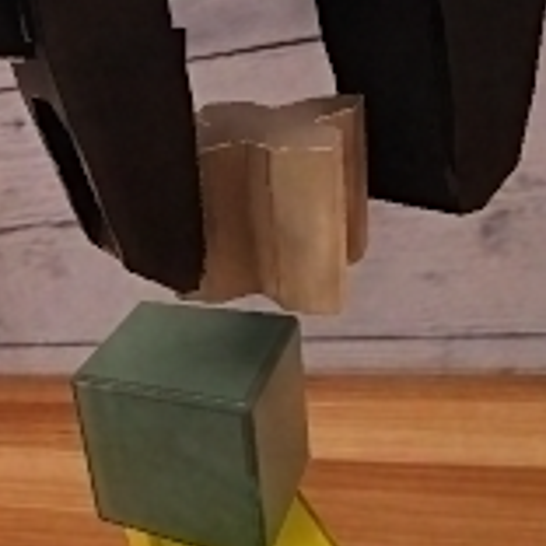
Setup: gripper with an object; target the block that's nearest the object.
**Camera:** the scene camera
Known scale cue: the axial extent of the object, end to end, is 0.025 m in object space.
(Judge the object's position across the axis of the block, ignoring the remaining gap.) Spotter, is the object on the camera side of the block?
No
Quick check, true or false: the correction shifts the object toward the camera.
True
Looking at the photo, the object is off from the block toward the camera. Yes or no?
No
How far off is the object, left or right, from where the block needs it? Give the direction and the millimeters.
14.9 mm right
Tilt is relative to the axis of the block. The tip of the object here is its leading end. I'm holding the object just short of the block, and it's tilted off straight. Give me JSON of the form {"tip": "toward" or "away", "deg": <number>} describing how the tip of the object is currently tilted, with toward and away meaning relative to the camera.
{"tip": "away", "deg": 2}
